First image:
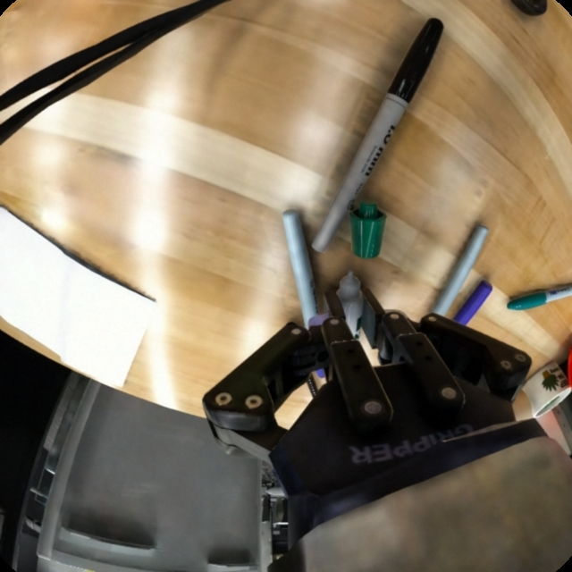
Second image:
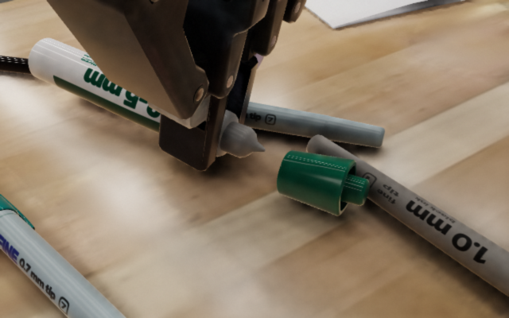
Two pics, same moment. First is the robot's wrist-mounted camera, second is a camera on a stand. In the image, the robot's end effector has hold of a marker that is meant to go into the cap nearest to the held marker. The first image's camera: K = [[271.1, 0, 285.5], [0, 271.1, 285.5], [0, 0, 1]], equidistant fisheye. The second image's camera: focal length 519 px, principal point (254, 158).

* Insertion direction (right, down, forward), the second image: [0.89, 0.26, -0.37]
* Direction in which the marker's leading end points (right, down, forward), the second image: [0.87, 0.38, -0.31]
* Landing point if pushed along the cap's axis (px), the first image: (351, 252)
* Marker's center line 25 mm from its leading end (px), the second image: (206, 125)
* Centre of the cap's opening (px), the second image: (286, 171)
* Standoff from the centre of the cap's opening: 11.8 mm

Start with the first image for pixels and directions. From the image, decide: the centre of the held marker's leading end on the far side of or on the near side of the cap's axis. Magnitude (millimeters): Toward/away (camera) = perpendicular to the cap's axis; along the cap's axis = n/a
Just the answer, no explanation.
Near side, 2.2 mm

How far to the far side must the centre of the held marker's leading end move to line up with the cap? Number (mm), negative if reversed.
2.2
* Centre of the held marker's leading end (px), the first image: (350, 270)
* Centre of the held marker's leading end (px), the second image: (264, 150)
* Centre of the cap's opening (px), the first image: (365, 251)

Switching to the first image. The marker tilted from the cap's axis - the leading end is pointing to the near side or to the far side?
Far side

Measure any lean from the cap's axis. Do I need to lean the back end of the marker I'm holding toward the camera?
No.
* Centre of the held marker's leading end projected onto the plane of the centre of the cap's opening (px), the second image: (295, 158)
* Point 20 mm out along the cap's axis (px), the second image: (235, 157)
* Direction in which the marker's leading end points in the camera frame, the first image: [-0.05, -0.87, -0.49]

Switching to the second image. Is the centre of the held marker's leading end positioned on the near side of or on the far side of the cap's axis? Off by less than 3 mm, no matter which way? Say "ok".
Far side

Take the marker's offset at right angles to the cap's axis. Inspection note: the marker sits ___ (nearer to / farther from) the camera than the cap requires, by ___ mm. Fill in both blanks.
Farther from, 5.8 mm
